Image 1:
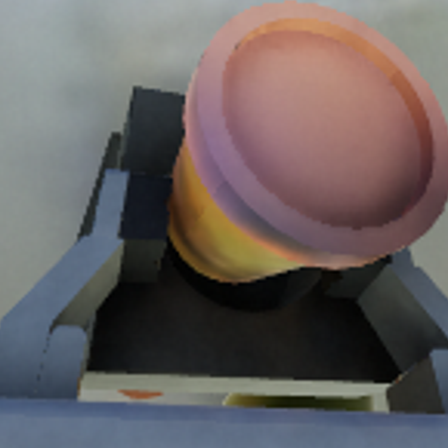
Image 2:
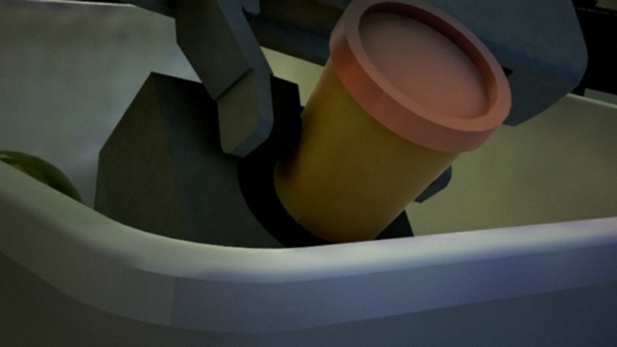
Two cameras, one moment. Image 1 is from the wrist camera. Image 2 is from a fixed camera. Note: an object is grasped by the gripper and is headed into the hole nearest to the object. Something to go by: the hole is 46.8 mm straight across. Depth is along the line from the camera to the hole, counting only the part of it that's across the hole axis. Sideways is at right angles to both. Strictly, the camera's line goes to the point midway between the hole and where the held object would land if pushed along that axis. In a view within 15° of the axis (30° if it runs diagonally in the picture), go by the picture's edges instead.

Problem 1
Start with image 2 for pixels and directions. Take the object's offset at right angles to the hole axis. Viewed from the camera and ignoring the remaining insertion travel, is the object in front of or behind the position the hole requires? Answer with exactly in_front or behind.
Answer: behind
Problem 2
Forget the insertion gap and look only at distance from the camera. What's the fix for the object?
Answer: Move it toward the camera.
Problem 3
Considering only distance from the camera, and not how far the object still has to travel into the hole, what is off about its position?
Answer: It is too far from the camera
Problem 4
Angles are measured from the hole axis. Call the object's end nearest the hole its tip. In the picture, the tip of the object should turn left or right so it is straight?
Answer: left
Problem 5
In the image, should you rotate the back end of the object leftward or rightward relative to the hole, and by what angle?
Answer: Rightward, 3°
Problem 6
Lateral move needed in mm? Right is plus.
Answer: -3.5 mm
